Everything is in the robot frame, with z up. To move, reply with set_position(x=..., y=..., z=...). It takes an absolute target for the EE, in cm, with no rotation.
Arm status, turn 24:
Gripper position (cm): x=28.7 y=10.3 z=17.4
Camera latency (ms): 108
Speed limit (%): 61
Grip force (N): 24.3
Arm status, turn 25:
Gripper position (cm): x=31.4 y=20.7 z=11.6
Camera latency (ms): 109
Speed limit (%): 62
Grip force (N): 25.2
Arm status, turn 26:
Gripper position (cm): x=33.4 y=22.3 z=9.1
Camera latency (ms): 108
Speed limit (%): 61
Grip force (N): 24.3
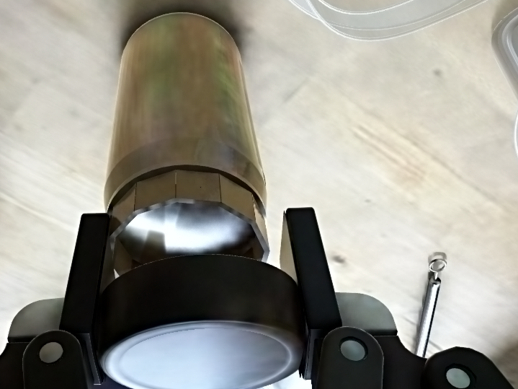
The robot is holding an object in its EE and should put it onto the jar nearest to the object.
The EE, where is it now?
x=33.4 y=22.3 z=9.1
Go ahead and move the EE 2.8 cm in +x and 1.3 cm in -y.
set_position(x=36.2, y=21.0, z=9.1)
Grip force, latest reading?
24.3 N
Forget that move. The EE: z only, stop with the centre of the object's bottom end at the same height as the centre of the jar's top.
set_position(x=33.4, y=22.3, z=7.7)
